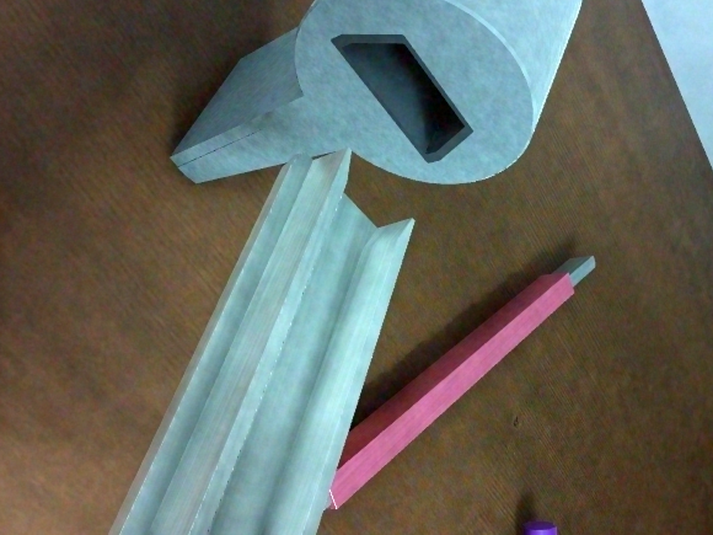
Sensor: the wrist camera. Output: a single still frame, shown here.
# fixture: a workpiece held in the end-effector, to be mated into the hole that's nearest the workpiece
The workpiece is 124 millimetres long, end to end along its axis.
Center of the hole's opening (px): [409, 95]
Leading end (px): [360, 192]
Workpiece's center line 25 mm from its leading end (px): [321, 293]
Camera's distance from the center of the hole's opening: 18.1 cm
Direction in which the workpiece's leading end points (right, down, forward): [0.25, -0.75, 0.61]
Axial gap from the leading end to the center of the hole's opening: 29 mm
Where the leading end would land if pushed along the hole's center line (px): [410, 96]
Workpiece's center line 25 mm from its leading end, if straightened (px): [308, 292]
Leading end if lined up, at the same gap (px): [359, 191]
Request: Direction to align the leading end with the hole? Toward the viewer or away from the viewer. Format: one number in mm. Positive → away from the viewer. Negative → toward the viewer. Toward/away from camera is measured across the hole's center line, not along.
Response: 0
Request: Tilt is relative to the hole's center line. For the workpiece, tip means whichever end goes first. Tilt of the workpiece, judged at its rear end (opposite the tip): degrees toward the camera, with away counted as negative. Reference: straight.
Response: 4°
